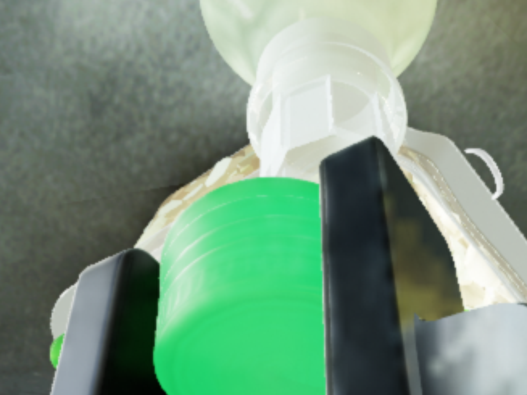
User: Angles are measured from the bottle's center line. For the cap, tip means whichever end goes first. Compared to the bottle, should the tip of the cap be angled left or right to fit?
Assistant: Right.
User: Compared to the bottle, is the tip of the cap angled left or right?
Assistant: Left.
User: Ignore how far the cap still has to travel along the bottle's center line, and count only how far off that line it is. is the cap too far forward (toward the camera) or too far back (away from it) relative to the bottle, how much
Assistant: too far forward, 6.6 mm
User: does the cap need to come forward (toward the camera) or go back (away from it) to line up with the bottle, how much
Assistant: back, 6.6 mm
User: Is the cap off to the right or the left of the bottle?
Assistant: It's off to the left.
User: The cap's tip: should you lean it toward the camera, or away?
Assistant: away
